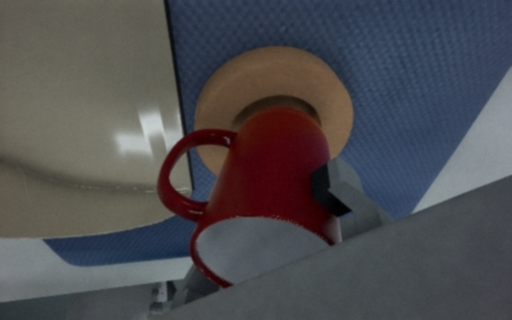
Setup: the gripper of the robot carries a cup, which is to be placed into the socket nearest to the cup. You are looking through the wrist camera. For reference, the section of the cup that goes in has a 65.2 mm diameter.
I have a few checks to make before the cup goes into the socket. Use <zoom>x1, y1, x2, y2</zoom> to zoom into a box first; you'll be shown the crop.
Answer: <zoom>180, 50, 450, 320</zoom>
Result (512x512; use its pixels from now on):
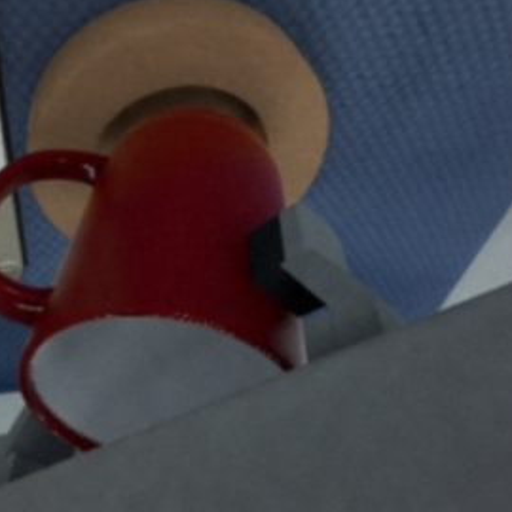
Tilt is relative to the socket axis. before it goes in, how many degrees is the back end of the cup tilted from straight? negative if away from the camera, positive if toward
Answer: +9°
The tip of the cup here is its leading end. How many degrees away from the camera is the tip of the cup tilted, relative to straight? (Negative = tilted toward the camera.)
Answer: 9°
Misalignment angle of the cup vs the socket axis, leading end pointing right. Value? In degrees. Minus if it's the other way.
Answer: 14
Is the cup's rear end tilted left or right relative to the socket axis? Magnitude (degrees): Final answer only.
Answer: left, 14°
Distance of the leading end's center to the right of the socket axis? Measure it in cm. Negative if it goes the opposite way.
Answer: 0.3
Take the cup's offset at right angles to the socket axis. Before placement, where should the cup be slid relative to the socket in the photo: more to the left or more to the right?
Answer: It should be slid more to the left.
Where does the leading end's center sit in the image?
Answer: (191, 178)
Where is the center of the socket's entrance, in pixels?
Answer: (180, 165)
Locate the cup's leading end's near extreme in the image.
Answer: (174, 105)
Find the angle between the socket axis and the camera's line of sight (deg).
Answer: 40°
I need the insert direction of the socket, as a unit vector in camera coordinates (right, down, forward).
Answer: [-0.12, -0.67, 0.73]
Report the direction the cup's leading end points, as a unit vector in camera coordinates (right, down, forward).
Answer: [0.15, -0.62, 0.77]
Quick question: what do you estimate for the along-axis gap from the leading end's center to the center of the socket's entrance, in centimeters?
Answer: 0.9 cm
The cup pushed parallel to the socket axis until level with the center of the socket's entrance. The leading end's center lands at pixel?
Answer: (187, 164)
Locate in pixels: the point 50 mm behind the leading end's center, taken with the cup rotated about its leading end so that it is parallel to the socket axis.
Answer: (223, 281)
